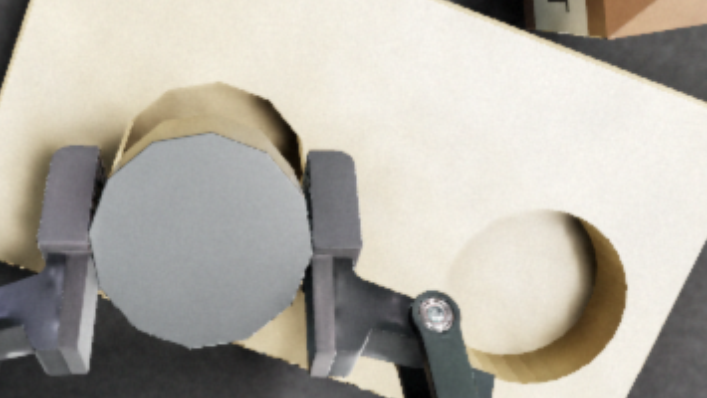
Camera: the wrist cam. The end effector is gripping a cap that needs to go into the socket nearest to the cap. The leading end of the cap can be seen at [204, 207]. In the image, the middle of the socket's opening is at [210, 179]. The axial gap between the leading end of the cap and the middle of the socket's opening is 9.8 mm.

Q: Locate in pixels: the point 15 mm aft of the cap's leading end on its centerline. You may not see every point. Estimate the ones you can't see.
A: [202, 230]

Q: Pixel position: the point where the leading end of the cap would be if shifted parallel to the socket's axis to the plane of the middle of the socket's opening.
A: [206, 193]

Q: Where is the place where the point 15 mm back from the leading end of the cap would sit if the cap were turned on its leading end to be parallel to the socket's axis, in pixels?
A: [201, 232]

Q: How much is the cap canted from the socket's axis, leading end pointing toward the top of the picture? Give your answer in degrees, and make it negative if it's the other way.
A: -1

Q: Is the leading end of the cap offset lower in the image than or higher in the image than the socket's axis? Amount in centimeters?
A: lower, 0.29 cm

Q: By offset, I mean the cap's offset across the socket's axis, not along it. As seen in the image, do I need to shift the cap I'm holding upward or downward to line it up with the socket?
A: upward
